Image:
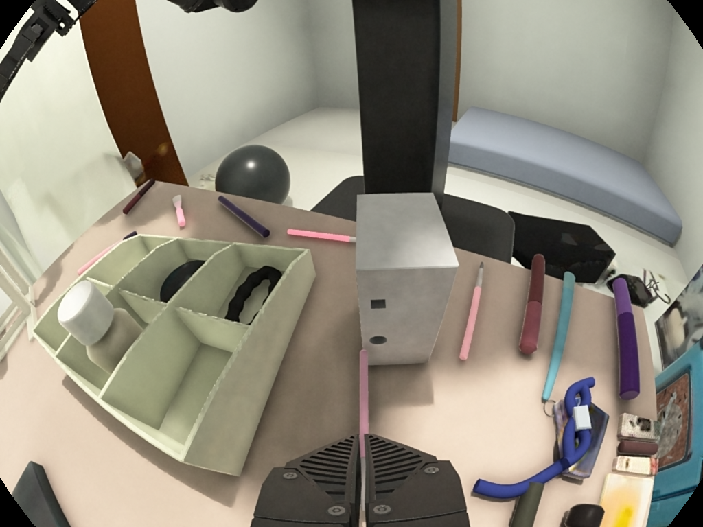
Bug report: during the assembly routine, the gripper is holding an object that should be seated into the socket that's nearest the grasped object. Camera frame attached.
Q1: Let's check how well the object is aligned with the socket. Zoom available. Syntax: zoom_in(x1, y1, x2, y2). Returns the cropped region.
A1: zoom_in(320, 320, 420, 420)
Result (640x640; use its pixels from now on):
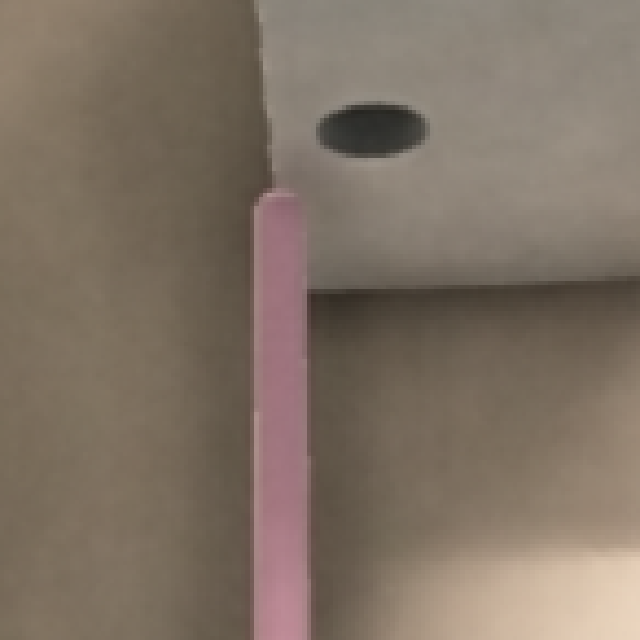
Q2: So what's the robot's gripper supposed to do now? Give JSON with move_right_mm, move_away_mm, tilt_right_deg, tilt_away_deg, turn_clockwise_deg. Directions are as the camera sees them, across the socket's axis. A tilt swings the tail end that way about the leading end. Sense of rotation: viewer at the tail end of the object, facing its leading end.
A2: {"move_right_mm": 8.4, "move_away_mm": -8.1, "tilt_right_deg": 0, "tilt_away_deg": -1, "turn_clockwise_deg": 0}
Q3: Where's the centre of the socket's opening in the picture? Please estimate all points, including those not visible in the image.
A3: x=372, y=131
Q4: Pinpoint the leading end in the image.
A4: x=280, y=197
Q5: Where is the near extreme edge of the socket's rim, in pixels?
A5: x=373, y=102
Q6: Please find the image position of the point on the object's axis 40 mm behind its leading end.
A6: x=282, y=619
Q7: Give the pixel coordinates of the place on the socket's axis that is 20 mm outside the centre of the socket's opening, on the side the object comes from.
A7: x=378, y=336
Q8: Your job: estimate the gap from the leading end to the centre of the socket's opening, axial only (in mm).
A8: 2 mm
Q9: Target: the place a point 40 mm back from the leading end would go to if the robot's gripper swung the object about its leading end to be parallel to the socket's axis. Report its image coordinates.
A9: x=277, y=617
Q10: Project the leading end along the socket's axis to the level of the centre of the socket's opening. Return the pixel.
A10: x=280, y=175
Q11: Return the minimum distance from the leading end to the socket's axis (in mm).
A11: 12 mm
